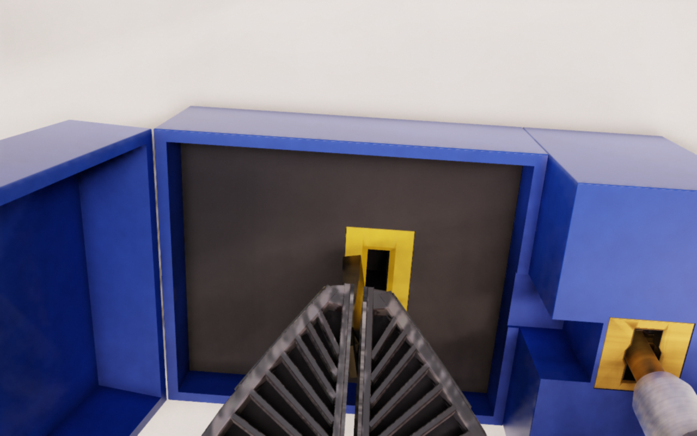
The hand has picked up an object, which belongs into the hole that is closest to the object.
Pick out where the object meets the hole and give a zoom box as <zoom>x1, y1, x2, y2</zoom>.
<zoom>260, 190, 490, 420</zoom>
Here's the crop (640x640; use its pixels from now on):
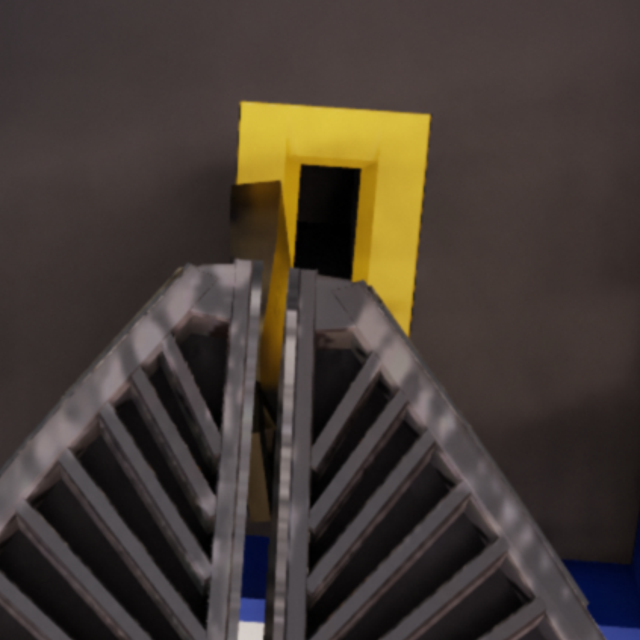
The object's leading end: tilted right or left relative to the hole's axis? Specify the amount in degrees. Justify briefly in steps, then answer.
Leading end at [263, 241]
30 mm back along its center line: [256, 420]
If it were straight, that would be at [246, 421]
The difference has a component of 10.7 px right
At about 13.83 px/mm, that's 10.7 / 13.83 = 0.8 mm
Its tail end leans asin(0.8 / 30) = 2° that way, so its leading end points left
=> 2 degrees left
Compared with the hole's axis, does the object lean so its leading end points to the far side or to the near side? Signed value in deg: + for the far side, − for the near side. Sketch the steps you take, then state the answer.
If it were straight, the object would be seen about 26° from end-on
It's seen about 25° from end-on
Its tail end leans 26 - 25 = 1° to the near side, so its leading end points to the far side
=> 1
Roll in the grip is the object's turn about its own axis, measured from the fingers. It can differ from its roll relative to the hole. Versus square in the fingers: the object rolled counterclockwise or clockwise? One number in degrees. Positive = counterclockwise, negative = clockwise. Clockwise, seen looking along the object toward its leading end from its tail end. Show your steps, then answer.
Across its leading end, its midline runs from [238, 243] to [288, 238]
Square in the fingers, that would run from [238, 239] to [288, 242]
So it's rolled about 10° counterclockwise
=> 10
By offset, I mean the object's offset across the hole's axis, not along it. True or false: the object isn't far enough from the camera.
True
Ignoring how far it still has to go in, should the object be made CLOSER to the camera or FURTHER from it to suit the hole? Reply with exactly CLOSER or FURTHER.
FURTHER
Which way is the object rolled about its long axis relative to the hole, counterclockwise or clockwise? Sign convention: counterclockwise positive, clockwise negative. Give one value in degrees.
10
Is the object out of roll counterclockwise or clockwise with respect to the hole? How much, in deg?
10 degrees counterclockwise
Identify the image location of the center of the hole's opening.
[326, 233]
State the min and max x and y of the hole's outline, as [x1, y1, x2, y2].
[280, 160, 372, 304]
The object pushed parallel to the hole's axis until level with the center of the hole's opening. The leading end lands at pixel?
[268, 183]
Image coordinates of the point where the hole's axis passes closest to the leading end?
[324, 294]
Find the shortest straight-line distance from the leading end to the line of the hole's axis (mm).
7.5
